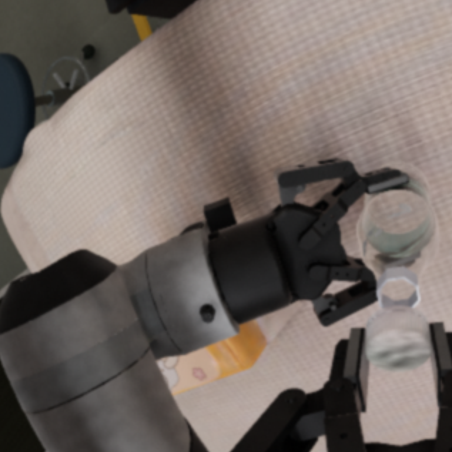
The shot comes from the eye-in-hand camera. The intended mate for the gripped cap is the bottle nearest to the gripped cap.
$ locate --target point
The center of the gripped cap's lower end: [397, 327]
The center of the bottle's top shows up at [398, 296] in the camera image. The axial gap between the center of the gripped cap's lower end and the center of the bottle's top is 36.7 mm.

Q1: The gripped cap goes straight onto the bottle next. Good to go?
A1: Not yet. Swing the gripped cap's rear end 12° closer to the camera, pivoting on its leading end. Shift the gripped cap 4.2 mm farther from the camera. Then guide it straight on.
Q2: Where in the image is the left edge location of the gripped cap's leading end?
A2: [366, 328]
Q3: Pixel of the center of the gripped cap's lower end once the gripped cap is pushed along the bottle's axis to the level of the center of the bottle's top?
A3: [397, 289]
